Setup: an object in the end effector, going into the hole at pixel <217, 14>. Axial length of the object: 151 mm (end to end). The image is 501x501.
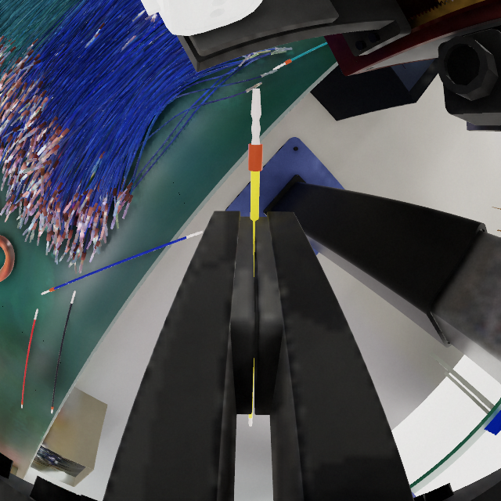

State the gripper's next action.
Swing the object's rear end 26 degrees right and 5 degrees toward the camera, pivoting on its leading end. Move the object 6.9 mm toward the camera. Then guide it straight in.
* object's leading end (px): (256,88)
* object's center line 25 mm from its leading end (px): (254,201)
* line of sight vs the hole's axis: 61 degrees
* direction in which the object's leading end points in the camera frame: [0.01, -0.86, -0.51]
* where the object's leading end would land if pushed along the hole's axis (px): (223,27)
